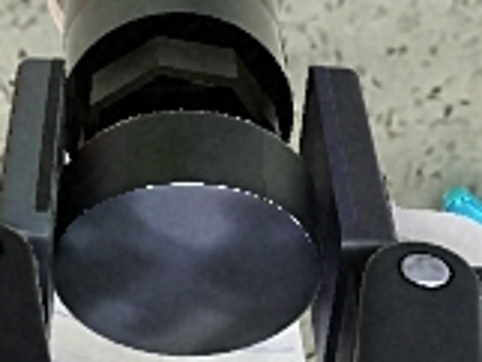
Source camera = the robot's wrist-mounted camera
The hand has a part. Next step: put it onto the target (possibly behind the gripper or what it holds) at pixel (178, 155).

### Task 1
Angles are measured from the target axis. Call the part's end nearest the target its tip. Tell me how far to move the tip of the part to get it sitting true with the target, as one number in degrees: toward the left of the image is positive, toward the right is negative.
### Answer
3°

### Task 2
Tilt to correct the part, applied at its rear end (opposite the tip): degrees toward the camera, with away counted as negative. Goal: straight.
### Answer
15°
